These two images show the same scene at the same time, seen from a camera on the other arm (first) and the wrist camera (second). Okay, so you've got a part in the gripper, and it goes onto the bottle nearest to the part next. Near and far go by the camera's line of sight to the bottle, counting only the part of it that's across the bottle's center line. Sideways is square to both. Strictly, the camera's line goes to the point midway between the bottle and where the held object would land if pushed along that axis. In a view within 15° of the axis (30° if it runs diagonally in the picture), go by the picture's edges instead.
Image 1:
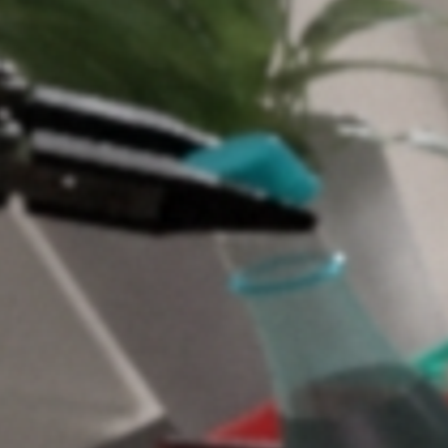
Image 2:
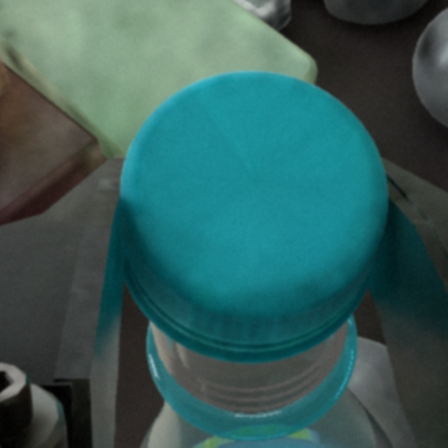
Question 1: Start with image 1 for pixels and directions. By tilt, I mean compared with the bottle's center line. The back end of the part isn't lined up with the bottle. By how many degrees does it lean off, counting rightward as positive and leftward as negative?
-13°

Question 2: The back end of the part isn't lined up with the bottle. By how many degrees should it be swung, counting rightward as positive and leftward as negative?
+13°

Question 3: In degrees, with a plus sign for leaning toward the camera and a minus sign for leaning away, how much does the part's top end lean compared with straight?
+4°

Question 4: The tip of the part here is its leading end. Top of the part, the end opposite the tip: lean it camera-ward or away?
Away
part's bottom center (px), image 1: (265, 206)
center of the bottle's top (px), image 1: (263, 226)
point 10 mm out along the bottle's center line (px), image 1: (247, 195)
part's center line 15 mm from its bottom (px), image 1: (227, 163)
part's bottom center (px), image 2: (246, 237)
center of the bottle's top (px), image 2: (246, 282)
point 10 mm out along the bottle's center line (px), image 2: (242, 239)
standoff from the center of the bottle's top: 0.0061 m
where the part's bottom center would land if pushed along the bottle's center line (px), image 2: (248, 263)
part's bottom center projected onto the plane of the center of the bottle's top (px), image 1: (275, 224)

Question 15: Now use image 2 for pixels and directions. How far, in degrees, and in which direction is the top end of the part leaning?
5° to the right
